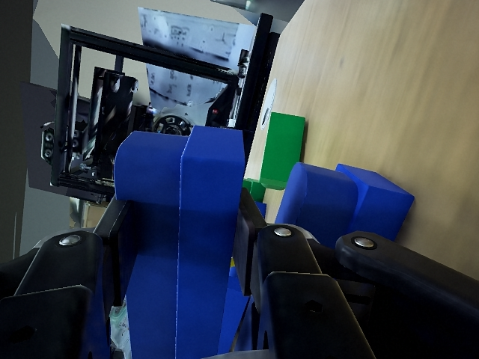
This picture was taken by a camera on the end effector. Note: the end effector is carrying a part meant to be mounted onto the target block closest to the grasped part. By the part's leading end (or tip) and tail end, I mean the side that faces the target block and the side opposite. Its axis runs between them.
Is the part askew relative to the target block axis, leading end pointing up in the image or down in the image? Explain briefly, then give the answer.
Leading end at (225, 275)
30 mm back along its center line: (157, 270)
If it were straight, that would be at (158, 263)
The difference has a component of 7.6 px down in the image
At about 2.42 px/mm, that's 7.6 / 2.42 = 3.1 mm
Its tail end leans asin(3.1 / 30) = 6° that way, so its leading end points up in the image
=> Up

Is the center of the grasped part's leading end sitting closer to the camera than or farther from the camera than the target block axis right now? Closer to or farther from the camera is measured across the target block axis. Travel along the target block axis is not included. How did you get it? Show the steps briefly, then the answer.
Leading end at (225, 275), target block at (262, 286)
Gap along the axis ≈ 19.2 mm
Pushed straight on, it lands at (266, 283)
Its miss has a component of 3.5 px closer to the camera
Scale that way ≈ 0.55 px/mm
Offset = 3.5 / 0.55 = 6.4 mm
=> Closer

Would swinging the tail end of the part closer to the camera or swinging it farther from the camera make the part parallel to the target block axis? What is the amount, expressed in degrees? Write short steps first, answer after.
If it were straight, the part would be seen about 83° from end-on
It's seen about 87° from end-on
Its tail end leans 87 - 83 = 4° farther from the camera, so its leading end points closer to the camera
=> 4 degrees closer

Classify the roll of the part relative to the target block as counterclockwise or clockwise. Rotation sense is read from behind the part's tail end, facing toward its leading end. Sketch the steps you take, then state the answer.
Across its leading end, its midline runs from (224, 306) to (226, 251)
Matched to the target block, that would run from (225, 301) to (225, 255)
So it's rolled about 9° clockwise
=> Clockwise
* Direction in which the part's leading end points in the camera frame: [0.99, 0.10, 0.08]
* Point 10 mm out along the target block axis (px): (241, 283)
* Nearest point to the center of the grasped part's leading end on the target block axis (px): (222, 279)
